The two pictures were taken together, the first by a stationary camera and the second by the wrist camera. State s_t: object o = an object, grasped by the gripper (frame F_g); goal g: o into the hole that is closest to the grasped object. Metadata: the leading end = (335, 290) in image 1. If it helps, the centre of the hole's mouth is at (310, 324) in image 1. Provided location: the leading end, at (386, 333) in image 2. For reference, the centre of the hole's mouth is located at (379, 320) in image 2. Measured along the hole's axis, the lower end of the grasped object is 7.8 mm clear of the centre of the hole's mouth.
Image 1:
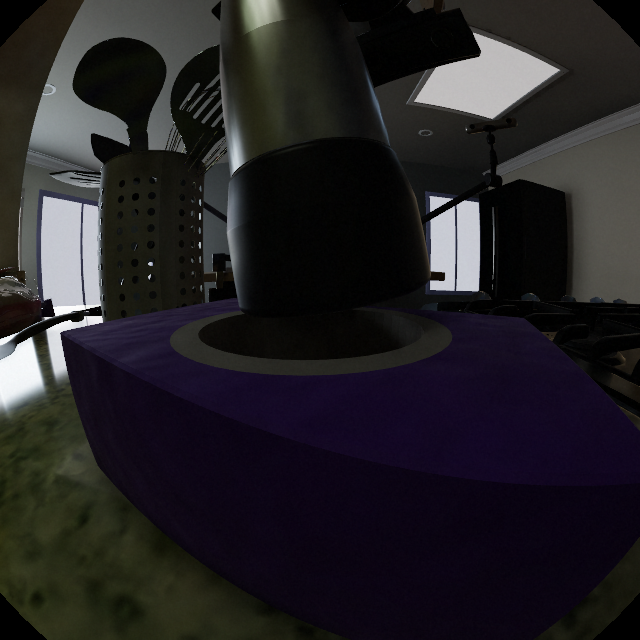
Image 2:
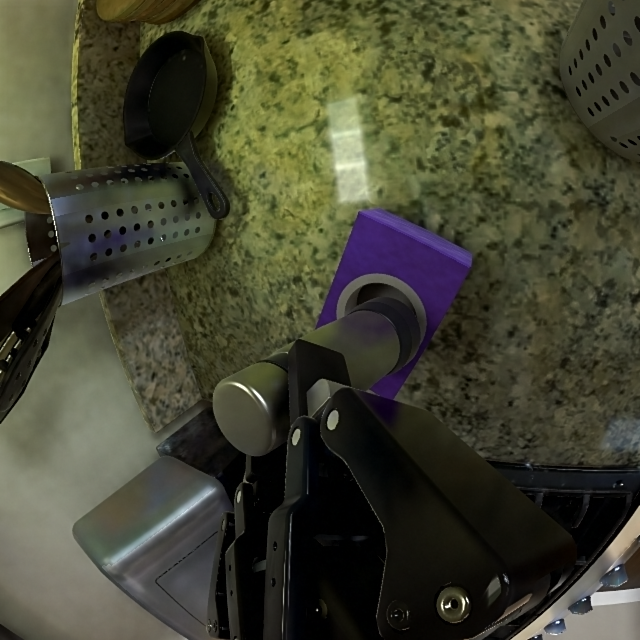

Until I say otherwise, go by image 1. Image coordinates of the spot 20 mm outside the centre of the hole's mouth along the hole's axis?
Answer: (310, 244)
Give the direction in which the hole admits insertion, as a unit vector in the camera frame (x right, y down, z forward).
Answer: [0.01, 0.98, 0.19]
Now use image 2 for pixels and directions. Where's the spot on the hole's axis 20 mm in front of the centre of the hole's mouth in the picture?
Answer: (370, 330)
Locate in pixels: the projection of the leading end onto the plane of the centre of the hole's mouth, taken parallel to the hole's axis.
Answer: (389, 328)
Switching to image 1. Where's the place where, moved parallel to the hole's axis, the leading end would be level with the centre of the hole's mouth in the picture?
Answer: (335, 319)
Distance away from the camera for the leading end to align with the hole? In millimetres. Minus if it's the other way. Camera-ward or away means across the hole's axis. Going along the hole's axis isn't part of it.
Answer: -6.9
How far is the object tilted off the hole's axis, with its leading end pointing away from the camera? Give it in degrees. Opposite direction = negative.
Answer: 4.3
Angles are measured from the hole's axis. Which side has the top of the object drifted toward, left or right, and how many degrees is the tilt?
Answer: Left, 10.0°
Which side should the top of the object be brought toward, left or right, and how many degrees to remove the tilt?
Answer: Right, 10.0°
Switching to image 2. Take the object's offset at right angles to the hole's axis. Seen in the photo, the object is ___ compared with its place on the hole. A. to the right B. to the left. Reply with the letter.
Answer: A
